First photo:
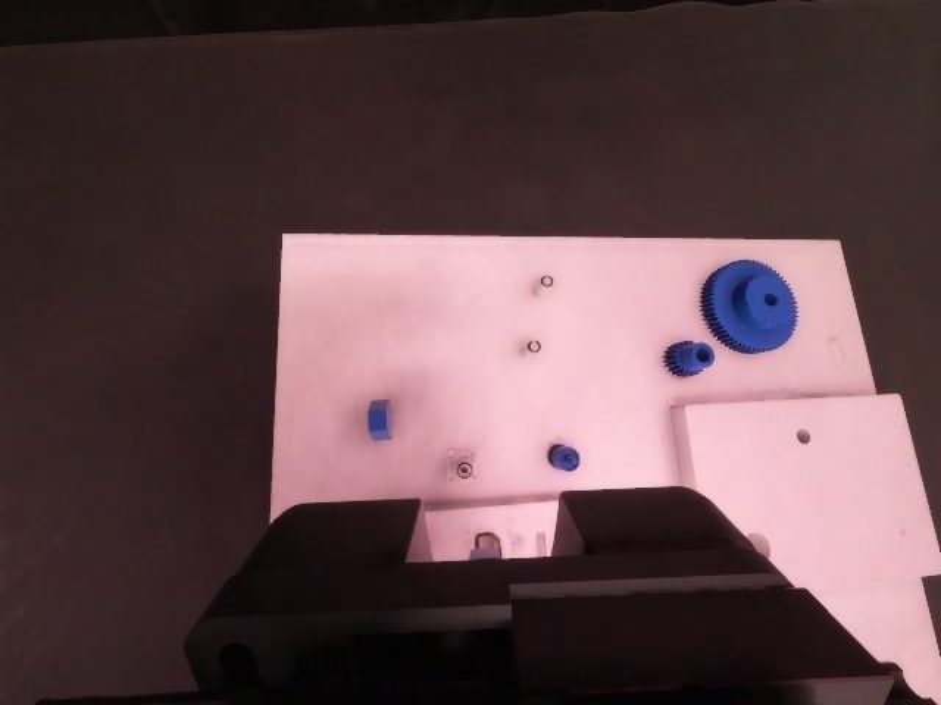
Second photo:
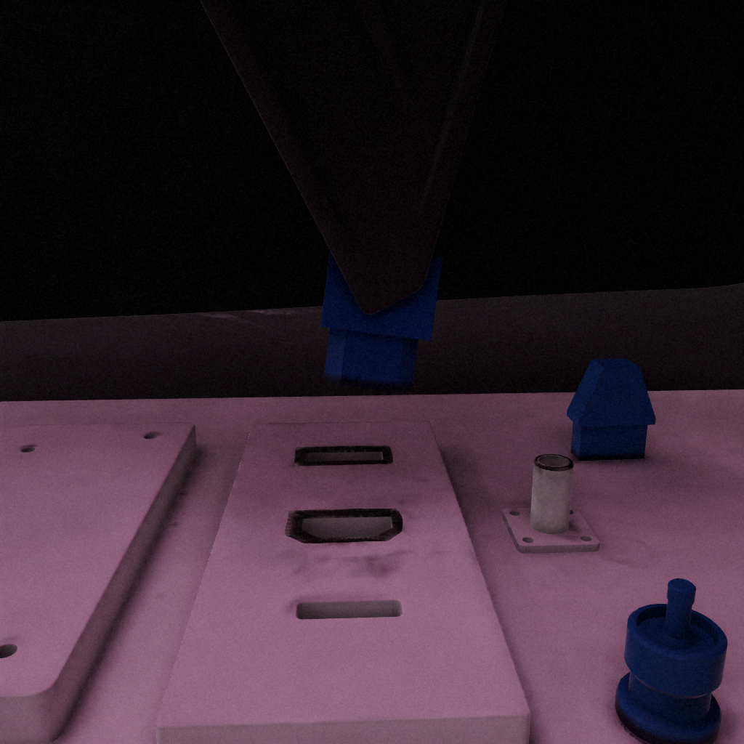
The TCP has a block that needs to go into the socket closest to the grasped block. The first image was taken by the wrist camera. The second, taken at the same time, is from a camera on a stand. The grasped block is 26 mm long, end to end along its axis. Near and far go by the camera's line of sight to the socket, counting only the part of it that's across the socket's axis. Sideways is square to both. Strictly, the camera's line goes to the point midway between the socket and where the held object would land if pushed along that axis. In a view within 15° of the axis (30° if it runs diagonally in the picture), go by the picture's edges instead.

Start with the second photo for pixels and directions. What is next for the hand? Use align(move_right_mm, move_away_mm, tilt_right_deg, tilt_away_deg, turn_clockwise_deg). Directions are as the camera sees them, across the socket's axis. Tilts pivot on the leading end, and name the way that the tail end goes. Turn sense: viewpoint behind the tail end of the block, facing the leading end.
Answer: align(-4.3, -6.2, -8, -7, 0)
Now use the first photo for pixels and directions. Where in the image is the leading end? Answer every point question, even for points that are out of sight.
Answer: [484, 569]
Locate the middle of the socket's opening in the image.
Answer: [488, 554]
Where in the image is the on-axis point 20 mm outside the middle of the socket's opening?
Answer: [495, 571]
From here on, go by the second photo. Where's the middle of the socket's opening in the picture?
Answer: [347, 525]
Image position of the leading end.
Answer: [367, 384]
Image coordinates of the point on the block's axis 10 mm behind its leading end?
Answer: [373, 334]
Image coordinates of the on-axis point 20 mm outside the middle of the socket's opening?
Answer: [345, 431]
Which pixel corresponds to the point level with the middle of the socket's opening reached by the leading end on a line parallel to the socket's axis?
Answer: [368, 511]
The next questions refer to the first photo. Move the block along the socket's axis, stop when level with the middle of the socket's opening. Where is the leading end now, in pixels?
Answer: [476, 547]
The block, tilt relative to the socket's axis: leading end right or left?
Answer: Right
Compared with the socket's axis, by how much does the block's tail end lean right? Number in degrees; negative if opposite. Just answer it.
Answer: -4
